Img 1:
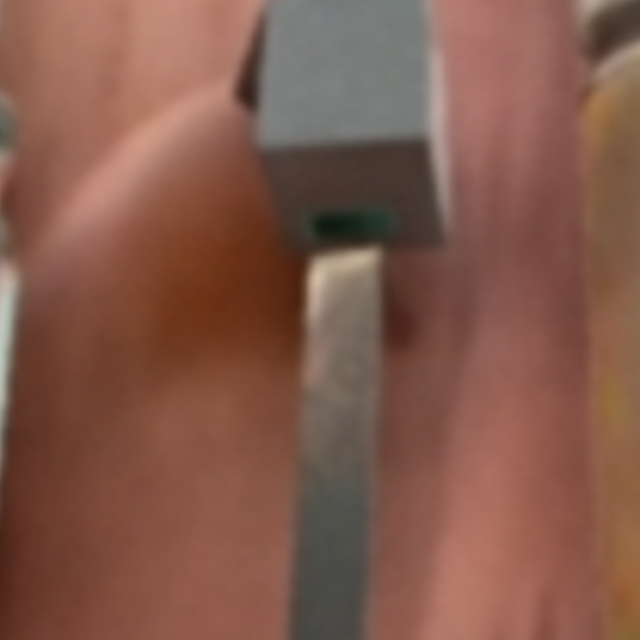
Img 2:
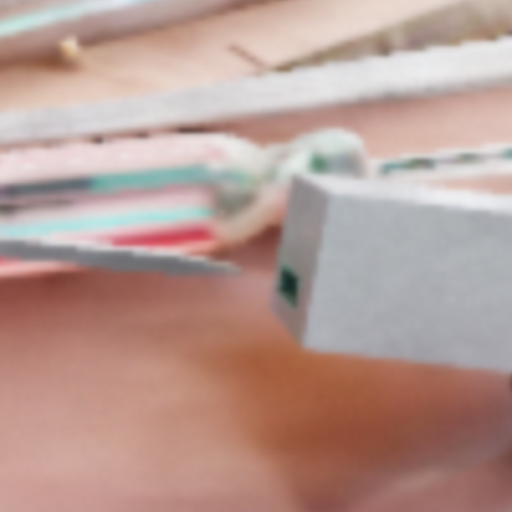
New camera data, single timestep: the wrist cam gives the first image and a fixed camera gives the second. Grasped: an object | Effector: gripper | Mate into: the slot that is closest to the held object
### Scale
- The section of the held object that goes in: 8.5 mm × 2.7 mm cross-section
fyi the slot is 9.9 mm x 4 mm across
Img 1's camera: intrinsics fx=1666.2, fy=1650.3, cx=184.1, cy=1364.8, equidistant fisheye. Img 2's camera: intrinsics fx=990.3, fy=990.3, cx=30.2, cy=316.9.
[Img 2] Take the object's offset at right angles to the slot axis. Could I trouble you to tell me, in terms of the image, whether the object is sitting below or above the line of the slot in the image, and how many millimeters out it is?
Above, 1.5 mm
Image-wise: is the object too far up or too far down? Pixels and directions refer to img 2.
Too far up
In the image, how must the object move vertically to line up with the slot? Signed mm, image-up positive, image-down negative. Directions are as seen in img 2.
-1.5 mm
